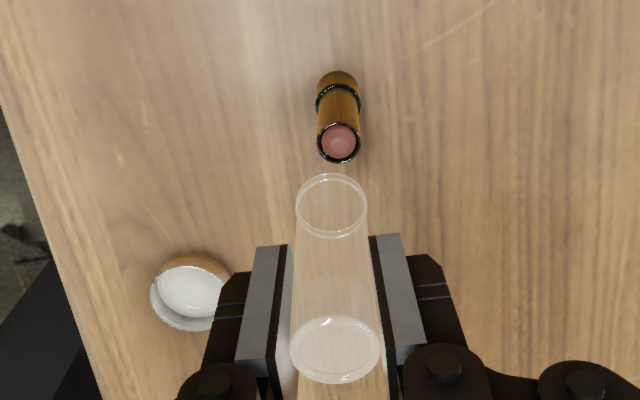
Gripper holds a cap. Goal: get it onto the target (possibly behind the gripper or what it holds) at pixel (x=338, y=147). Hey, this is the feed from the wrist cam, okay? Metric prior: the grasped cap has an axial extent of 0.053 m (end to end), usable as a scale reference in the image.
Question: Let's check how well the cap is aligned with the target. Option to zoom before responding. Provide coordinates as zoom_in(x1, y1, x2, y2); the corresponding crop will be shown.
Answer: zoom_in(200, 90, 400, 290)
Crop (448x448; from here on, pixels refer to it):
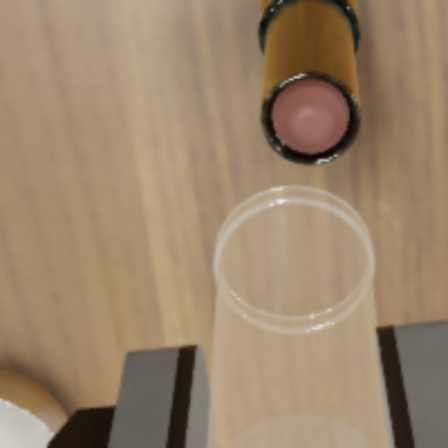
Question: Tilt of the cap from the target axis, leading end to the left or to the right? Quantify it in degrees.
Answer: 1.0° left
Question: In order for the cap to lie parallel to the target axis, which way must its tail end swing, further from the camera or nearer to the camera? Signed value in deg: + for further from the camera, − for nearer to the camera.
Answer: -4.5
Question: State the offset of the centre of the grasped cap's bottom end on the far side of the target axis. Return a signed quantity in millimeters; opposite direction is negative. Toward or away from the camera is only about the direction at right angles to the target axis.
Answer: -4.3
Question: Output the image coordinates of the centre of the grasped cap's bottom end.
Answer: (293, 253)
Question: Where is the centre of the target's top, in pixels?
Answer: (310, 127)
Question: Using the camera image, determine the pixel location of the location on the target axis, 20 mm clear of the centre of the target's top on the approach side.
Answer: (311, 184)
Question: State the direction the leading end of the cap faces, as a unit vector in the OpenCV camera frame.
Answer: [0.00, -0.52, 0.85]
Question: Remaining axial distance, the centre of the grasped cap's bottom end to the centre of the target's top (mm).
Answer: 48.6 mm
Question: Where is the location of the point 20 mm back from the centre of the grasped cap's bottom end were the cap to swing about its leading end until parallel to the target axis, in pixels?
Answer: (292, 343)
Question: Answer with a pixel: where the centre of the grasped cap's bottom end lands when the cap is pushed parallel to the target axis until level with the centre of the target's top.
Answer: (295, 100)
